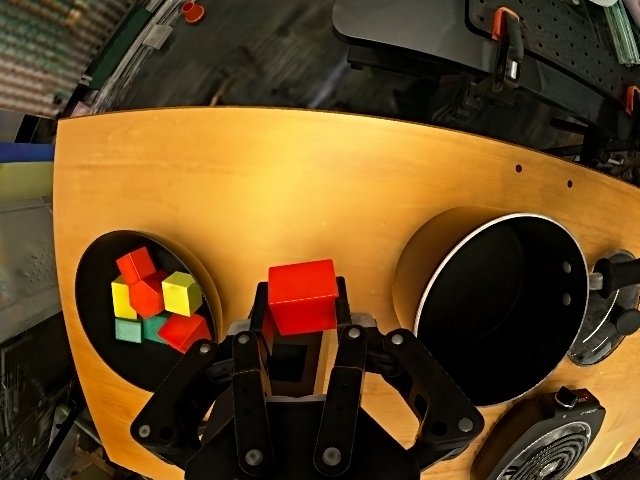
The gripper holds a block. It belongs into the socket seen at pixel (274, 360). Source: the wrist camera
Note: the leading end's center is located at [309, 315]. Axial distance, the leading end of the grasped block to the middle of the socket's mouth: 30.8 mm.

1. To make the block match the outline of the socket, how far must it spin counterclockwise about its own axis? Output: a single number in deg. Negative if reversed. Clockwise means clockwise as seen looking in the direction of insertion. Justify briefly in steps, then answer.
Across its leading end, its midline runs from [280, 318] to [338, 311]
Matched to the socket, that would run from [280, 313] to [338, 316]
So it's rolled about 12° counterclockwise
Answer: -12

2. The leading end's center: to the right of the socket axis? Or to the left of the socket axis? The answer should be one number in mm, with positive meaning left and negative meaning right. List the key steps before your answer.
Leading end at [309, 315], socket at [274, 360]
Gap along the axis ≈ 30.8 mm
Pushed straight in, it lands at [314, 346]
Its miss has a component of 43.2 px right
Scale that way ≈ 1.48 px/mm
Offset = 43.2 / 1.48 = 29.2 mm
Answer: -29.2

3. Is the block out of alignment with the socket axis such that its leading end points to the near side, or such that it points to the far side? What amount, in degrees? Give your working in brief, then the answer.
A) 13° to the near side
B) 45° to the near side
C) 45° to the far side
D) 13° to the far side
If it were straight, the block would be seen about 45° from end-on
It's seen about 32° from end-on
Its tail end leans 45 - 32 = 13° to the near side, so its leading end points to the far side
Answer: D

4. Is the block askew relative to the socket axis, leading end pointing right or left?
right

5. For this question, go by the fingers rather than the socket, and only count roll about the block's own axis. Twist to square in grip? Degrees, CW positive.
+4°

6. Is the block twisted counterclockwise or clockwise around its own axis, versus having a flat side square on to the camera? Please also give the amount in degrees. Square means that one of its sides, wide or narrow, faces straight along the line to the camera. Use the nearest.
6° clockwise

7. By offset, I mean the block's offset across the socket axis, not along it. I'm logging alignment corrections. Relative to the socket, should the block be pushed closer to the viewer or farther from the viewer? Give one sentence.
It should be pushed closer to the viewer.

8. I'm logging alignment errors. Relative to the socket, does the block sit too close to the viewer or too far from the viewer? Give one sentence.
It sits too far from the viewer.

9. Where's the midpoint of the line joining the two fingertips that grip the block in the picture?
[304, 289]

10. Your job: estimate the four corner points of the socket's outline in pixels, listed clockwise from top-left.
[251, 341], [307, 345], [300, 382], [238, 376]

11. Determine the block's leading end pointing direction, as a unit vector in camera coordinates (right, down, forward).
[0.09, 0.71, 0.70]

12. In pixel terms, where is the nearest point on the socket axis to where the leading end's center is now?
[263, 330]

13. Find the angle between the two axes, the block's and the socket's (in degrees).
13
